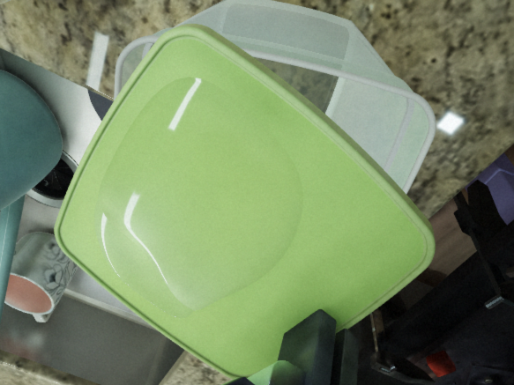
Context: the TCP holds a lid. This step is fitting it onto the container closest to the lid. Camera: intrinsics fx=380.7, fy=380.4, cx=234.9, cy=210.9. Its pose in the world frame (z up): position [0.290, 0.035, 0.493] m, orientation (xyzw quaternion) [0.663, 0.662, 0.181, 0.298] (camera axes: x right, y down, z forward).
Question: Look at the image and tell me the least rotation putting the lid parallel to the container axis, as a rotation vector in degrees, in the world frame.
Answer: [-6, 11, 0]
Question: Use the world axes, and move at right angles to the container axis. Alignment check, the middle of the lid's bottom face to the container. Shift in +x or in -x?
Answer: -x
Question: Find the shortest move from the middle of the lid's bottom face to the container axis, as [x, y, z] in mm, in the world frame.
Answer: [-4.8, 8.2, 0.0]
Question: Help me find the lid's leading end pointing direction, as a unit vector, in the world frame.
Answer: [0.20, 0.10, -0.98]
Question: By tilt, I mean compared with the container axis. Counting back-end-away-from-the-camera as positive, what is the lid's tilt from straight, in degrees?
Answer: -10 degrees
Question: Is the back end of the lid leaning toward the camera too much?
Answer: Yes
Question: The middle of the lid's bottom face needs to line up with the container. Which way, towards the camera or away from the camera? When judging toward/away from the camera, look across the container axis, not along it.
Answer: Towards
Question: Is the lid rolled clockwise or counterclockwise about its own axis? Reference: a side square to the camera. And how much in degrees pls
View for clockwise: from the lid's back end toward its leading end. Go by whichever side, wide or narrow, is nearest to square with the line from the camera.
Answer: Clockwise, 12°
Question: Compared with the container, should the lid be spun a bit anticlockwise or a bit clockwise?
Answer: anticlockwise
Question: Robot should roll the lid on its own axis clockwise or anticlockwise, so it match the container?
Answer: anticlockwise
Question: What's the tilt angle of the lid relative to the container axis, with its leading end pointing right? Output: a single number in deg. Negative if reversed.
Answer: 8
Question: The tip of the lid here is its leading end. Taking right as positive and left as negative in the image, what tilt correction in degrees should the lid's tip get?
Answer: -8°
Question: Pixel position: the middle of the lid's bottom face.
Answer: (222, 235)
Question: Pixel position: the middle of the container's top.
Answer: (250, 199)
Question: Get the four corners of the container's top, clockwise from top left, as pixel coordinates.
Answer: (104, 17), (467, 97), (339, 311), (119, 260)
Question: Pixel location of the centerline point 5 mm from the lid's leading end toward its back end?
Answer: (217, 243)
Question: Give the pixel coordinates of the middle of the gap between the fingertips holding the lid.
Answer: (321, 333)
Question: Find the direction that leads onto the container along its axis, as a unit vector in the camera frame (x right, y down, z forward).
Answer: [0.15, -0.64, 0.76]
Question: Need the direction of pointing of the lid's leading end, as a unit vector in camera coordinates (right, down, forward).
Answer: [0.26, -0.46, 0.85]
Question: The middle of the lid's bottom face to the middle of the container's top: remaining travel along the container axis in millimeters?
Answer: 16.0 mm
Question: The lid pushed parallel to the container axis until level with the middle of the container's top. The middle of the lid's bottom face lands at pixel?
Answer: (229, 207)
